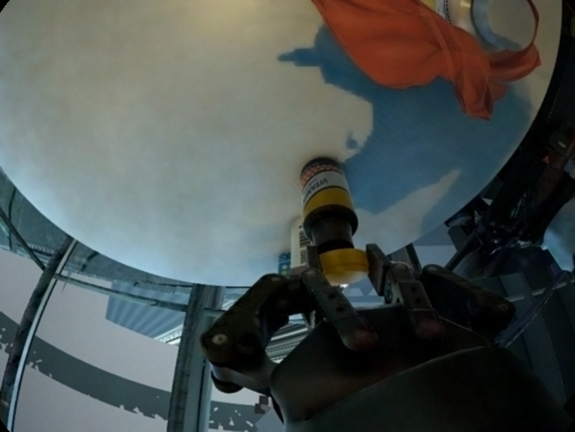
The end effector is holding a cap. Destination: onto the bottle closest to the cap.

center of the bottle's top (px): [334, 252]
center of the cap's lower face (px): [339, 259]
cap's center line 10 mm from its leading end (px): [341, 272]
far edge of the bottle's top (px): [336, 263]
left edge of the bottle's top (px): [314, 255]
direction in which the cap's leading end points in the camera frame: [-0.04, -0.86, 0.50]
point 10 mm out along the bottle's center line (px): [336, 263]
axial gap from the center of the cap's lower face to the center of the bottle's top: 10.5 mm
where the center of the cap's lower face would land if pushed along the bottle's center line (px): [338, 247]
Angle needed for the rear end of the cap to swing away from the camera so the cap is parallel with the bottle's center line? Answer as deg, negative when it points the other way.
-15
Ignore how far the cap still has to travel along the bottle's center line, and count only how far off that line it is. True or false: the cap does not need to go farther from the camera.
False
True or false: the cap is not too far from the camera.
True
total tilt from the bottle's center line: 15 degrees
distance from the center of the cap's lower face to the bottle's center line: 6.3 mm
